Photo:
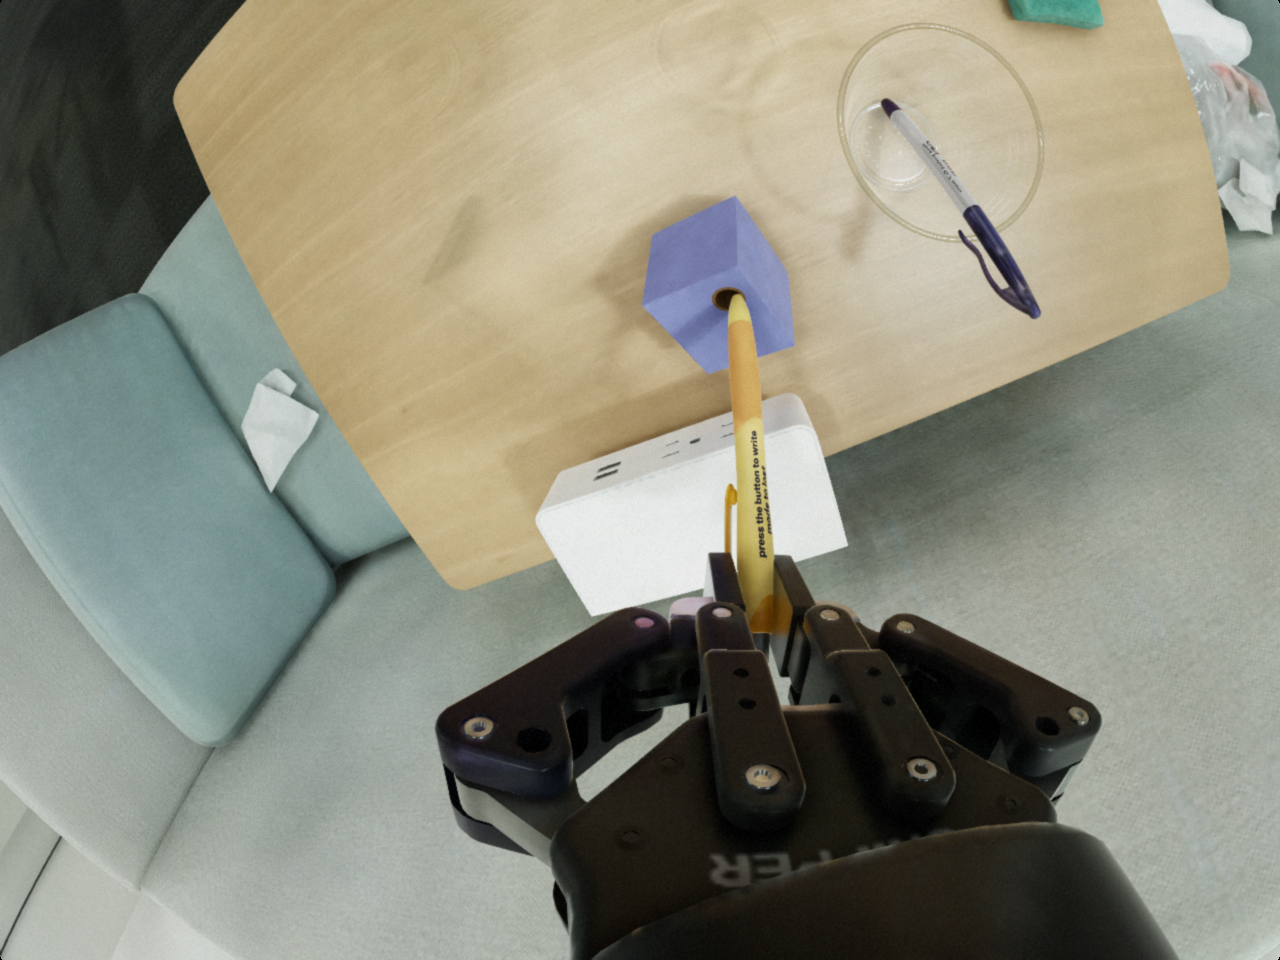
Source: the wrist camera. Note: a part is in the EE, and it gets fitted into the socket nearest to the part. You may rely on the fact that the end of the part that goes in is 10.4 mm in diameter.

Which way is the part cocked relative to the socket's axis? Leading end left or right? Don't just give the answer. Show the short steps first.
Leading end at [737, 297]
50 mm back along its center line: [746, 402]
If it were straight, that would be at [737, 398]
The difference has a component of 9.3 px right
At about 2.89 px/mm, that's 9.3 / 2.89 = 3.2 mm
Its rear end leans asin(3.2 / 50) = 4° that way, so its leading end points left
Answer: left
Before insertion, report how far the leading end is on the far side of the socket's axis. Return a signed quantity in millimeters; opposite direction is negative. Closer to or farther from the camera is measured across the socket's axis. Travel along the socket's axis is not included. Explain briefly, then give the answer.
Leading end at [737, 297], socket at [728, 299]
Gap along the axis ≈ 1.5 mm
Pushed straight in, it lands at [737, 294]
Its miss has a component of 5.1 px toward the camera
Scale that way ≈ 1.78 px/mm
Offset = 5.1 / 1.78 = 2.9 mm
Answer: -2.9
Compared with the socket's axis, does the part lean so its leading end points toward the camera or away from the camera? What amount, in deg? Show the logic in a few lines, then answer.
If it were straight, the part would be seen about 44° from end-on
It's seen about 47° from end-on
Its rear end leans 47 - 44 = 3° away from the camera, so its leading end points toward the camera
Answer: toward, 3°
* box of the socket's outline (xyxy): [715, 289, 742, 308]
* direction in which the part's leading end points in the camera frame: [0.03, -0.91, 0.41]
